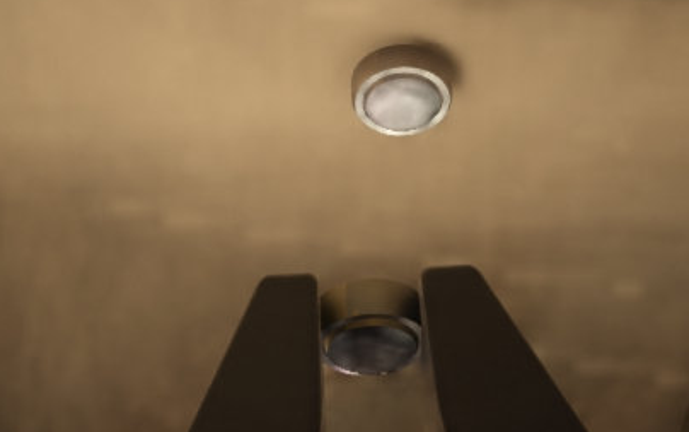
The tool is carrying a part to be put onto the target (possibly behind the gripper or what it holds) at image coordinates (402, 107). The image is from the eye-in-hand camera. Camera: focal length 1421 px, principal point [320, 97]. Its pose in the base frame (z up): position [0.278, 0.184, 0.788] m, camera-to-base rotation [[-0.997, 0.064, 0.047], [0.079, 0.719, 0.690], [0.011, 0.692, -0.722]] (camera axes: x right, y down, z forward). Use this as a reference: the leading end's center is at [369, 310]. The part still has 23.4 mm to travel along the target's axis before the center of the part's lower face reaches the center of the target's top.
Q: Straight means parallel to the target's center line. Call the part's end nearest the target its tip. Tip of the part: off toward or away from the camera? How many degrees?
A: Toward, 4°
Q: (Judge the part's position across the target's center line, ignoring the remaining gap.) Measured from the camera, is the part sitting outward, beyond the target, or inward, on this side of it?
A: Inward
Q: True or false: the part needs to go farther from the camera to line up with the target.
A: True
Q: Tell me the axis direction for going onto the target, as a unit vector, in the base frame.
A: [0.00, 0.00, -1.00]
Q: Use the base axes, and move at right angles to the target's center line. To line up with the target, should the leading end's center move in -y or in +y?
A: +y
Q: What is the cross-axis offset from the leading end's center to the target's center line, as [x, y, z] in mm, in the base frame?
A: [-3.6, 2.3, 0.0]
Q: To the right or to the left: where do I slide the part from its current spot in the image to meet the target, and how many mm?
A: To the right, 4 mm
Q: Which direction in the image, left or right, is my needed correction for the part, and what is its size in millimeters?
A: Right, 4 mm
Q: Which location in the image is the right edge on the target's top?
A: [452, 104]
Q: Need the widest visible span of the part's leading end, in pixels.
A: 120 px
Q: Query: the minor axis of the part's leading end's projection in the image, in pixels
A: 67 px
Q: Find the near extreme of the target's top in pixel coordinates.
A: [401, 70]
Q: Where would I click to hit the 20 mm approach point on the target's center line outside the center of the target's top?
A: [416, 290]
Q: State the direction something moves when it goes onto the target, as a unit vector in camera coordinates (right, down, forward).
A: [-0.01, -0.69, 0.72]
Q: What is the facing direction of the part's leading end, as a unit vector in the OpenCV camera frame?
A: [-0.03, -0.74, 0.67]
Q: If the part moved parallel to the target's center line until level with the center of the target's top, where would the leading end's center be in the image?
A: [359, 90]
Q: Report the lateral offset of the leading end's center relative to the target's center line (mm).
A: 4 mm
